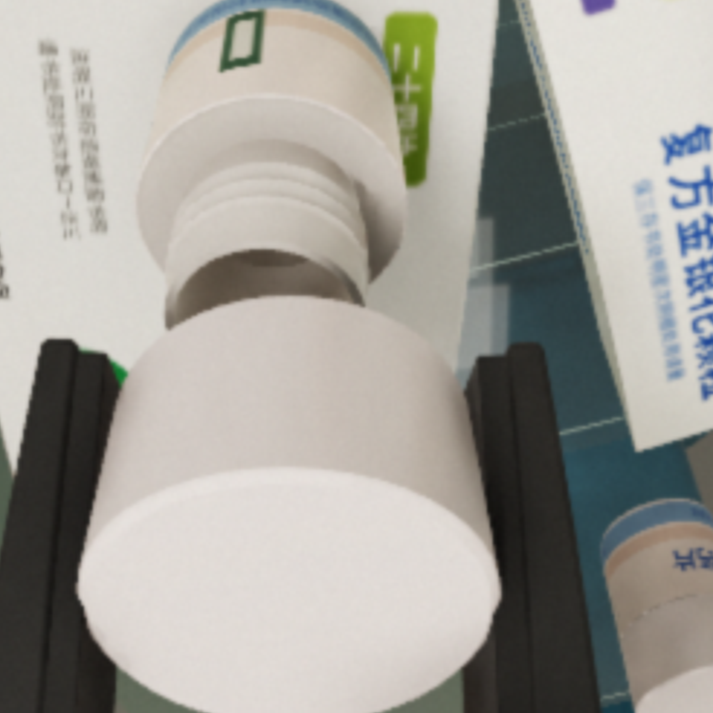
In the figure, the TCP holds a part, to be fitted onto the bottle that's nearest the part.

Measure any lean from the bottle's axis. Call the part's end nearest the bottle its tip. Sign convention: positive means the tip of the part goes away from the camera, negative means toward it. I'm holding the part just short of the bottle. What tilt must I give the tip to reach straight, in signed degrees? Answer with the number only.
-5

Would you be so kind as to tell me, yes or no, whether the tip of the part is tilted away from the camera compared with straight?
Yes

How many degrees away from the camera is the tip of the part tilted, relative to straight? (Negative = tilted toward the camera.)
5°

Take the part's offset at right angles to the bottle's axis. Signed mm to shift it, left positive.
4 mm
